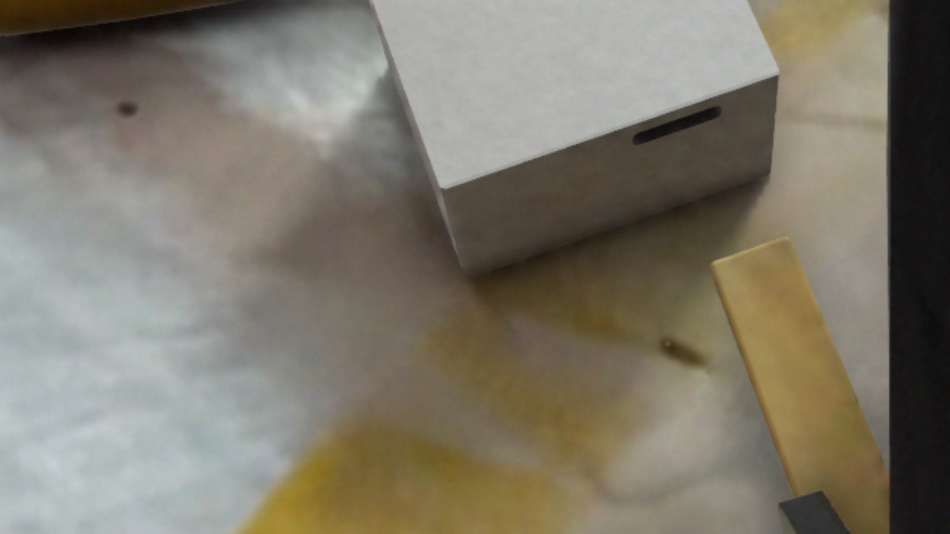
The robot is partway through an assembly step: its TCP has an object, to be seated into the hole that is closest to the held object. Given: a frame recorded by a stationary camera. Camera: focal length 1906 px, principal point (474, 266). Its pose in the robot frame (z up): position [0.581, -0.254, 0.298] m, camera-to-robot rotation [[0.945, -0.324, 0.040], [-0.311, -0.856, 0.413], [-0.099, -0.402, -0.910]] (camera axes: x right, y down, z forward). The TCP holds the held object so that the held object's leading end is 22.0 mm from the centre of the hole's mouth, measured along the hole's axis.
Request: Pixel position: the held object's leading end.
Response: (748, 249)
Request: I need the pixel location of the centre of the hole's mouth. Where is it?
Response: (677, 125)
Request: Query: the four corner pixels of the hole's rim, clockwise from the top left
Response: (632, 134), (721, 104), (721, 116), (633, 146)
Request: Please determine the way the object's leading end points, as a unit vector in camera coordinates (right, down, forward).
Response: [-0.30, -0.89, 0.33]
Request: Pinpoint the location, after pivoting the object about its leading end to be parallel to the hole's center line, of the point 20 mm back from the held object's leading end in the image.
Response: (797, 362)
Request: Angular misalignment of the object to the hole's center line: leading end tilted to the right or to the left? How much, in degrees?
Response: 2 degrees right
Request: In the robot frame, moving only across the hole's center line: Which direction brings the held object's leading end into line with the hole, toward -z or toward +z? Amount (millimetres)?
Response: 5 mm +z
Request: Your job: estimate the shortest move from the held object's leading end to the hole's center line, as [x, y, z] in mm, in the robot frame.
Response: [-3.4, 0.0, 4.7]
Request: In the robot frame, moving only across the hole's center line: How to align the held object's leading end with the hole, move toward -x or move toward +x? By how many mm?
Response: 3 mm -x
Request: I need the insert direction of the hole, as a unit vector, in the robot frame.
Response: [0.00, 1.00, 0.00]
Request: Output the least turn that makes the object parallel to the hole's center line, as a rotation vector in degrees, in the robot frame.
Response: [-5, 0, 1]
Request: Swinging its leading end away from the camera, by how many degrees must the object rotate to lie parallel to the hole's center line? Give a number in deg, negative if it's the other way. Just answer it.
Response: 5
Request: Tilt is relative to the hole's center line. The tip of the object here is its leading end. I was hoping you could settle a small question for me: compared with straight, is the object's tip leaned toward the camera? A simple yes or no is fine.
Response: Yes
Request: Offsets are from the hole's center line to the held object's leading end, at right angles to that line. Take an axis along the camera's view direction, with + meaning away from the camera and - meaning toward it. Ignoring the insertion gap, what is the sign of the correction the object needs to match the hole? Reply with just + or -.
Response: -
